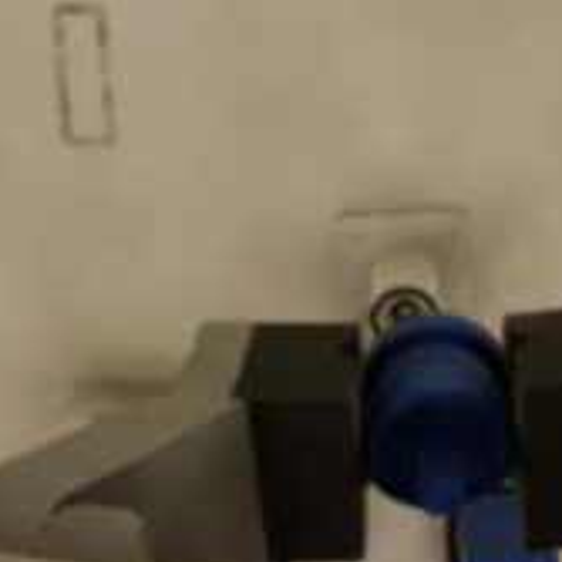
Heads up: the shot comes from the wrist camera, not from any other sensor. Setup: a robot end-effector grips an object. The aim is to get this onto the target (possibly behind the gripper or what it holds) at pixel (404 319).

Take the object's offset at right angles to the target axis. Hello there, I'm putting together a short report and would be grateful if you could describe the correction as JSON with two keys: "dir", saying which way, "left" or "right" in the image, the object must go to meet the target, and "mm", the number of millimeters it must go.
{"dir": "left", "mm": 3}
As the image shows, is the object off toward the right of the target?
Yes
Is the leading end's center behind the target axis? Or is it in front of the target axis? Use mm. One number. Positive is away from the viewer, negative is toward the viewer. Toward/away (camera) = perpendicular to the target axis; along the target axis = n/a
-3
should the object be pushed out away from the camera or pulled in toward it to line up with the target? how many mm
pushed out away from the camera, 3 mm
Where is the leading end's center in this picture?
[434, 374]
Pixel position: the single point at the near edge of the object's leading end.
[432, 311]
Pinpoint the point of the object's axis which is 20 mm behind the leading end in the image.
[441, 487]
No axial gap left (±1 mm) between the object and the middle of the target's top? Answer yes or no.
No
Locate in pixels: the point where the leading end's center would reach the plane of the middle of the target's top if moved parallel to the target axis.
[429, 294]
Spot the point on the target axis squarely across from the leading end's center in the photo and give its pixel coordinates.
[405, 402]
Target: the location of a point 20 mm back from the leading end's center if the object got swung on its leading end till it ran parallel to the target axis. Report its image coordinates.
[441, 487]
